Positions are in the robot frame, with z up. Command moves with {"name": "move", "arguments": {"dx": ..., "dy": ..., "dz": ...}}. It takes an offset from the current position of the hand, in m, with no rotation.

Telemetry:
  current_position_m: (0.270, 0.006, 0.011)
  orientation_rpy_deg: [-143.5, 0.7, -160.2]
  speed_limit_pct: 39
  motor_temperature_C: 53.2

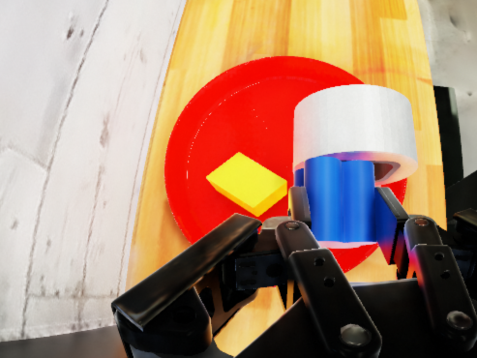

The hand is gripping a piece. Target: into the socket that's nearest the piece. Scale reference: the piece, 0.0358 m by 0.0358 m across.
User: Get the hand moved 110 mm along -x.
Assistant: {"name": "move", "arguments": {"dx": -0.110, "dy": 0.000, "dz": 0.000}}
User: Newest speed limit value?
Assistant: 39%
